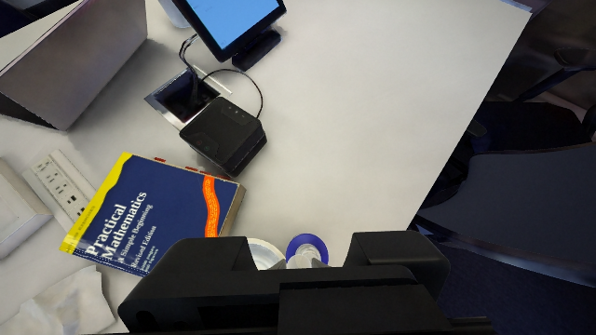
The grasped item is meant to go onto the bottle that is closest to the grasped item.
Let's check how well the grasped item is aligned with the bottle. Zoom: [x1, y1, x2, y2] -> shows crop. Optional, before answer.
[250, 210, 350, 310]
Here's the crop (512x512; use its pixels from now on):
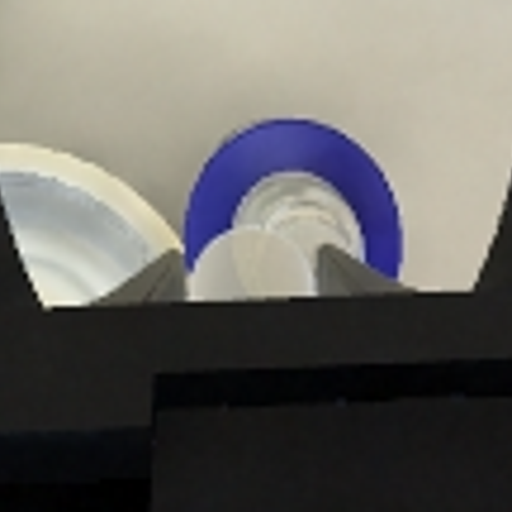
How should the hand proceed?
Swing the grasped item's back end 14° toward the top of the picture, pivoting on its leading end. Move the grasped item 10.4 mm right and 3.0 mm toward the top of the picture. Then slide it straight on.
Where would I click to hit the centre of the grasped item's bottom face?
(251, 293)
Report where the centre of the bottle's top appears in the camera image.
(309, 271)
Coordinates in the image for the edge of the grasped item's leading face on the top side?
(252, 225)
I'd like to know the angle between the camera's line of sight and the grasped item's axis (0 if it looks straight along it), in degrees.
22
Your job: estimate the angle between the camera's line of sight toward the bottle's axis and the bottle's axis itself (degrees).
9
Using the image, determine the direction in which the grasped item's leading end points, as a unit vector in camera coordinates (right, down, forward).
[-0.01, 0.12, 0.99]
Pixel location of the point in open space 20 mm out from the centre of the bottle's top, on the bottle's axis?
(320, 291)
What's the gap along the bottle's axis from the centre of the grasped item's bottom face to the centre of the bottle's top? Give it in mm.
Can't tell exactly from nearly end-on: probably 0 to 7 mm. A look from the side would settle it.
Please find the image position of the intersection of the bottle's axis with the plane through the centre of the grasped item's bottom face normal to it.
(310, 274)
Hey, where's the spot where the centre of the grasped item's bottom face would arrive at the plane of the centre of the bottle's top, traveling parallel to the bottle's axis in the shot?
(251, 291)
